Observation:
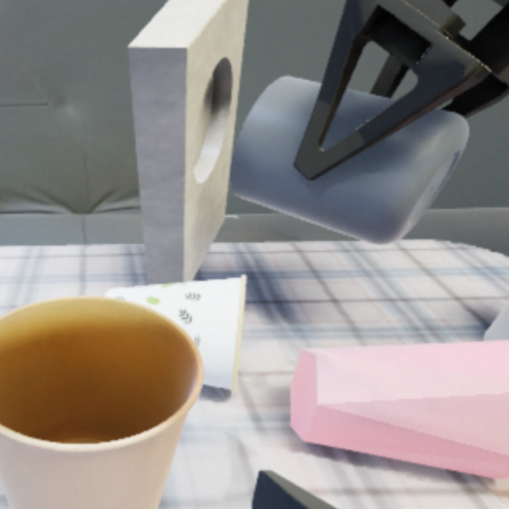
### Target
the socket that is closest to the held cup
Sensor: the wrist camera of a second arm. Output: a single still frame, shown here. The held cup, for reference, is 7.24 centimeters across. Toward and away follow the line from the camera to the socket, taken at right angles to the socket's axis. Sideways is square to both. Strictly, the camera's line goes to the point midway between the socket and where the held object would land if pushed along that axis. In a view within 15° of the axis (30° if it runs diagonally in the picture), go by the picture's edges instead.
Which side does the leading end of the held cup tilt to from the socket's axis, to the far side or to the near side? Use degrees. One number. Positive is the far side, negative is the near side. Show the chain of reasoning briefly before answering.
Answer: If it were straight, the held cup would be seen about 80° from end-on
It's seen about 65° from end-on
Its tail end leans 80 - 65 = 15° to the near side, so its leading end points to the far side
Answer: 15

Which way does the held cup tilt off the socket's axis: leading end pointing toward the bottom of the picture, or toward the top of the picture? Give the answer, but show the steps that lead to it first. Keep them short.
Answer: Leading end at [263, 141]
50 mm back along its center line: [336, 162]
If it were straight, that would be at [346, 149]
The difference has a component of 13.9 px toward the bottom of the picture
At about 1.92 px/mm, that's 13.9 / 1.92 = 7.2 mm
Its tail end leans asin(7.2 / 50) = 8° that way, so its leading end points toward the top of the picture
Answer: up
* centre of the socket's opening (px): [213, 124]
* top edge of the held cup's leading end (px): [288, 76]
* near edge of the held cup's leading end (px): [237, 136]
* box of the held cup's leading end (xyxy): [229, 75, 297, 196]
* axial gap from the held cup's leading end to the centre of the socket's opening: 33.1 mm
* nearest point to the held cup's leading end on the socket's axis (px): [264, 128]
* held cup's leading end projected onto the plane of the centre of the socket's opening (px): [214, 136]
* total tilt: 18°
